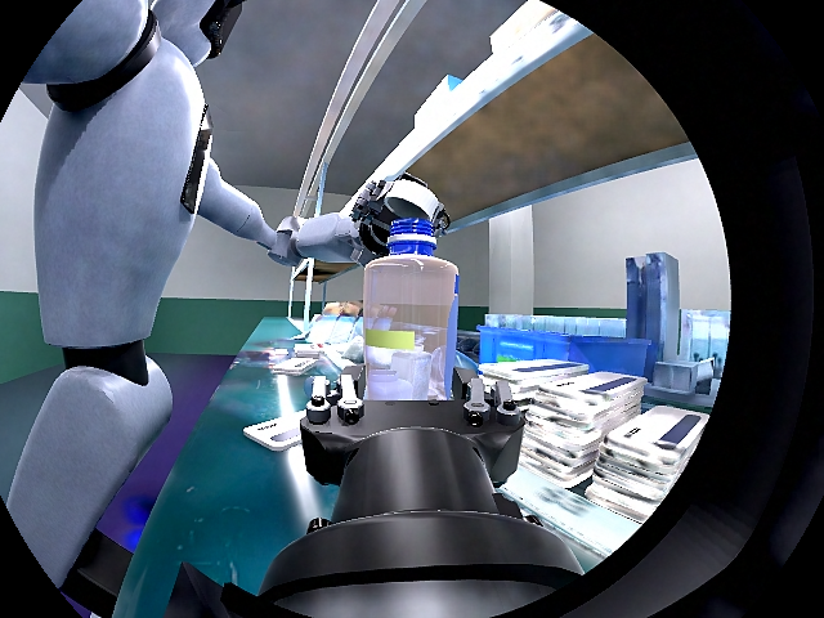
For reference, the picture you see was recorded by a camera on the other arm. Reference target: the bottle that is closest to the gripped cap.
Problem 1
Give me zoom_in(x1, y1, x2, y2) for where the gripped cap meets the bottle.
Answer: zoom_in(340, 140, 470, 270)
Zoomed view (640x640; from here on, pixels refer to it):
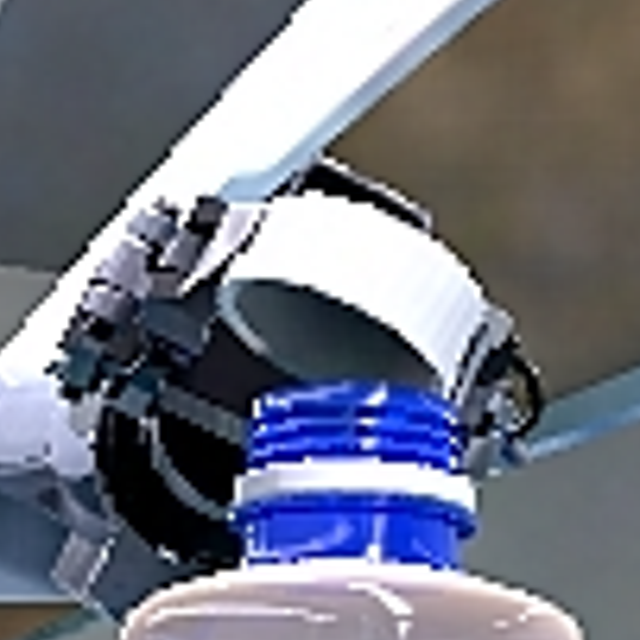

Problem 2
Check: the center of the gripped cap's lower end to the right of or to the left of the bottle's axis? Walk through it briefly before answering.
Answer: Bottom at (330, 348), bottle at (355, 409)
Gap along the axis ≈ 8.1 mm
Pushed straight on, it lands at (328, 401)
Its miss has a component of 26.7 px to the left
Scale that way ≈ 6.87 px/mm
Offset = 26.7 / 6.87 = 3.9 mm
So: left

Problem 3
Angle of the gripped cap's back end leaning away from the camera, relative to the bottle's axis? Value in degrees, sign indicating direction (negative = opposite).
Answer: 6

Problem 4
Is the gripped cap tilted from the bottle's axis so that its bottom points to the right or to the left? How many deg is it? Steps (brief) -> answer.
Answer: Bottom at (330, 348)
10 mm back along its center line: (359, 292)
If it were straight, that would be at (332, 284)
The difference has a component of 26.9 px to the right
At about 6.81 px/mm, that's 26.9 / 6.81 = 4.0 mm
Its back end leans asin(4.0 / 10) = 24° that way, so its bottom points to the left
So: 24 degrees left
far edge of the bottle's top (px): (353, 435)
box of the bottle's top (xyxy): [253, 380, 458, 435]
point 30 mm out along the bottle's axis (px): (360, 223)
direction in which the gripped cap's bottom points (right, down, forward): [-0.42, 0.90, -0.09]
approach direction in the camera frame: [-0.03, 1.00, 0.00]
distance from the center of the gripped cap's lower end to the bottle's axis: 5.8 mm
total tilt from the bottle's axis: 24 degrees
